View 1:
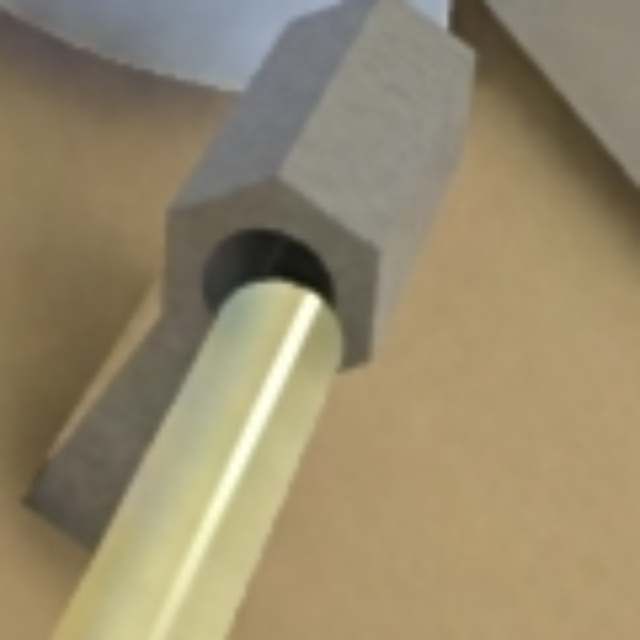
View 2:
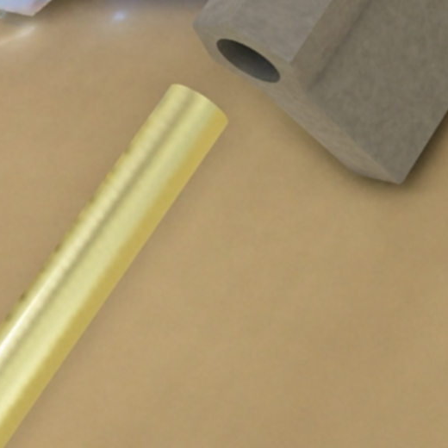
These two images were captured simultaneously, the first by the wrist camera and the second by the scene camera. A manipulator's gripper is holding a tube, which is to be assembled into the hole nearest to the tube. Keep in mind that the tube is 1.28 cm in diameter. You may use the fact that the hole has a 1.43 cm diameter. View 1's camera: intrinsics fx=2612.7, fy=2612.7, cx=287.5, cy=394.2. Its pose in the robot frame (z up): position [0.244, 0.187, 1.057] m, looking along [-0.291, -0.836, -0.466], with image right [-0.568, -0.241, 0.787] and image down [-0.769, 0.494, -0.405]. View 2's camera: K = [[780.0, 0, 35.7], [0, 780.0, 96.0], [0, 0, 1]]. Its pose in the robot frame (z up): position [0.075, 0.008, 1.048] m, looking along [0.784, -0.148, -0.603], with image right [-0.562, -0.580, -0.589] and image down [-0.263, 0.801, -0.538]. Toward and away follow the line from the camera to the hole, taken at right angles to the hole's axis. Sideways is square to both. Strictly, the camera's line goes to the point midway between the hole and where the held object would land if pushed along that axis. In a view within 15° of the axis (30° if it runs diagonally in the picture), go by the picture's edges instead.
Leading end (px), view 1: [279, 339]
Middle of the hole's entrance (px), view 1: [267, 290]
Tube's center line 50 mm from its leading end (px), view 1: [146, 625]
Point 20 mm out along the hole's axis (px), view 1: [216, 385]
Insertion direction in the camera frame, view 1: [0.24, -0.49, 0.84]
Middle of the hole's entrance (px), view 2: [247, 61]
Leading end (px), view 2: [199, 104]
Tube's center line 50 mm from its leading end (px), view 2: [44, 324]
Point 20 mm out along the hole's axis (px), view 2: [192, 142]
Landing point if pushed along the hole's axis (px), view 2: [239, 46]
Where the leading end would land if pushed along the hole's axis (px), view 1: [312, 274]

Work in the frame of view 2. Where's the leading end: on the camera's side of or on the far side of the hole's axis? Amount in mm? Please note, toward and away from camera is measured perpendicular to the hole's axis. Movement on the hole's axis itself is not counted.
Camera's side, 4.5 mm

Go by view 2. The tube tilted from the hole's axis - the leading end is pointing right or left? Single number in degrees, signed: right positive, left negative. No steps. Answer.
1
